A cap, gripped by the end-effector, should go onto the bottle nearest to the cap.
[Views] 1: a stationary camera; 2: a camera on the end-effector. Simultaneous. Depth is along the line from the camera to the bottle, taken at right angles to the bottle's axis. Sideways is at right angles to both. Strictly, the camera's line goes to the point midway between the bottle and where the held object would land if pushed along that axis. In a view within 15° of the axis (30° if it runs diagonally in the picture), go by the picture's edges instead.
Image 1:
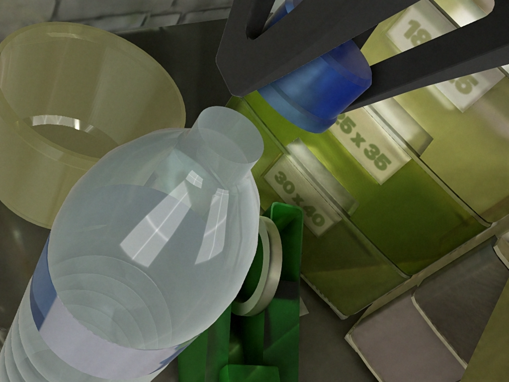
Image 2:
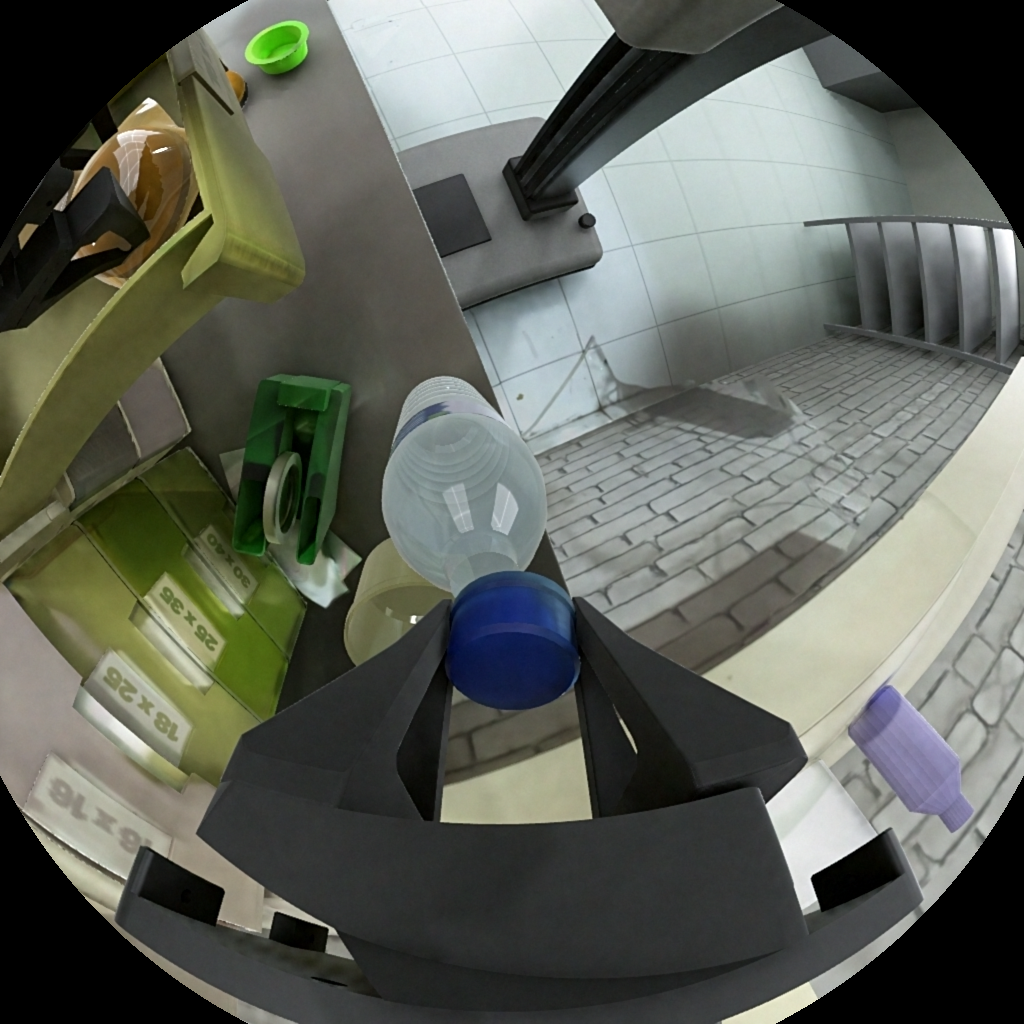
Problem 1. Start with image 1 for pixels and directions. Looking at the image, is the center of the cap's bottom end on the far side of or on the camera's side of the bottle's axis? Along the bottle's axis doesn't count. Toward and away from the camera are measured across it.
camera's side
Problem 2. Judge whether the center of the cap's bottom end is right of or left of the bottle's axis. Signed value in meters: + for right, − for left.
0.005
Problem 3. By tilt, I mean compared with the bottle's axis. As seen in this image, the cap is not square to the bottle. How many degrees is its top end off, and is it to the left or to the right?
8 degrees, to the right
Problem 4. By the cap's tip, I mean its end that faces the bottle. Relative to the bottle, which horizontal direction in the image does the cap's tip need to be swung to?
Right
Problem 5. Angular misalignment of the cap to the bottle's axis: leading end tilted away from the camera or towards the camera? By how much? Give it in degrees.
10° towards
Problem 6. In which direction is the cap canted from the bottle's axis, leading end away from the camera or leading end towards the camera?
towards
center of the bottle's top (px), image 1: (231, 133)
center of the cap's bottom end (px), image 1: (285, 86)
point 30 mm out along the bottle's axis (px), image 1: (274, 72)
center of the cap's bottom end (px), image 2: (513, 621)
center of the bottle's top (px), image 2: (486, 582)
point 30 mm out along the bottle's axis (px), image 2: (502, 639)
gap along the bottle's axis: 0.033 m
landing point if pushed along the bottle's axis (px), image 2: (492, 559)
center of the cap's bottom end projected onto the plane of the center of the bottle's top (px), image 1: (234, 155)
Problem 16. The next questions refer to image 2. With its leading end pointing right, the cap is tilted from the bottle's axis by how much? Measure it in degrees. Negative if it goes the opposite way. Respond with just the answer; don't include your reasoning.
13
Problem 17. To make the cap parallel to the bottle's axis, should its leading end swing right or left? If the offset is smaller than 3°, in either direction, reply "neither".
left
